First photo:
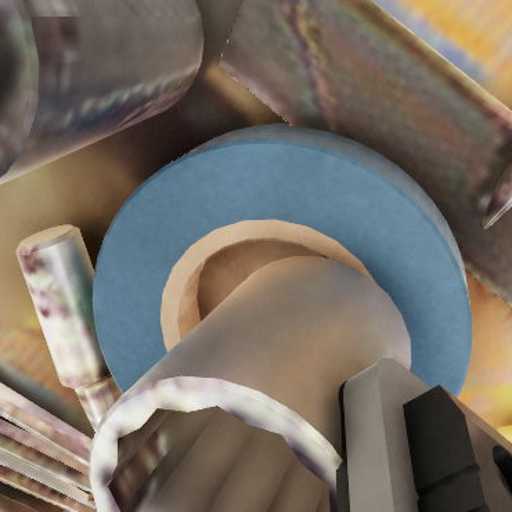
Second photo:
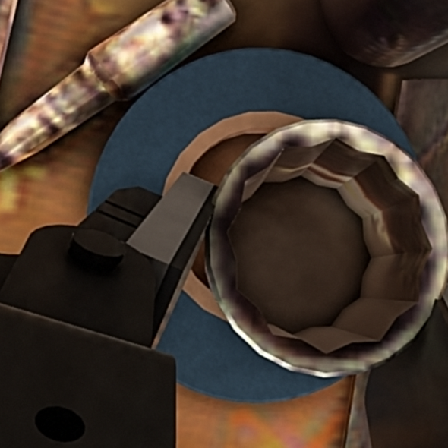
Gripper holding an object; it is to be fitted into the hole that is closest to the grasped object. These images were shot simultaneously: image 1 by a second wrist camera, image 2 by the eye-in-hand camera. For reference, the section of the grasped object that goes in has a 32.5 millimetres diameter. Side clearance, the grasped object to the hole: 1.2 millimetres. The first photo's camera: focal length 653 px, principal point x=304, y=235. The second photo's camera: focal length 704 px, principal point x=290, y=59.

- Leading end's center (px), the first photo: x=315, y=345
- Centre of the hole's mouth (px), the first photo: x=272, y=332
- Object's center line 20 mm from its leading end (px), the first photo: x=277, y=412
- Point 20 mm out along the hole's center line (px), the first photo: x=242, y=394
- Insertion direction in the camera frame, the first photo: [0.17, -0.32, 0.93]
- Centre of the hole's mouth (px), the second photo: x=266, y=215
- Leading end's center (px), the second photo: x=289, y=254
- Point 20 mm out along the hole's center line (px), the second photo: x=285, y=215
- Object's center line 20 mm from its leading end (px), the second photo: x=306, y=248
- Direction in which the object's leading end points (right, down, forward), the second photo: [-0.14, 0.31, 0.94]
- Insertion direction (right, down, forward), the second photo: [-0.20, 0.21, 0.96]
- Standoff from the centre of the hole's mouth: 4 mm
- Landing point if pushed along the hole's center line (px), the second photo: x=285, y=253
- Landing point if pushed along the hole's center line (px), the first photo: x=318, y=334

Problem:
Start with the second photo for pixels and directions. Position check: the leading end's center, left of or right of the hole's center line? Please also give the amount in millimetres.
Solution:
4 mm right

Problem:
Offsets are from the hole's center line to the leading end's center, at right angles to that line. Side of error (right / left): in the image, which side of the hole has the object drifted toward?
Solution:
Right

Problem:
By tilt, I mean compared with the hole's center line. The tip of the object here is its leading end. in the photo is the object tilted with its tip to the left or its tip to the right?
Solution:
right

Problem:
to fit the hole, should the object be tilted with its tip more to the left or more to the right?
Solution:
left

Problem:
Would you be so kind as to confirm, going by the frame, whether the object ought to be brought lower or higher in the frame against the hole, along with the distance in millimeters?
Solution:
Higher, 7 mm

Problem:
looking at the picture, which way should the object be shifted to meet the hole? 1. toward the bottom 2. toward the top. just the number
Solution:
2

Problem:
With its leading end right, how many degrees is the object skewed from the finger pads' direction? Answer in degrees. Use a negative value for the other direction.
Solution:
0

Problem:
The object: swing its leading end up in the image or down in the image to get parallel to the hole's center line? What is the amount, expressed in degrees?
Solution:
6° up

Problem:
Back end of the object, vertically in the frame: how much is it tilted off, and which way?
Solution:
6°, up
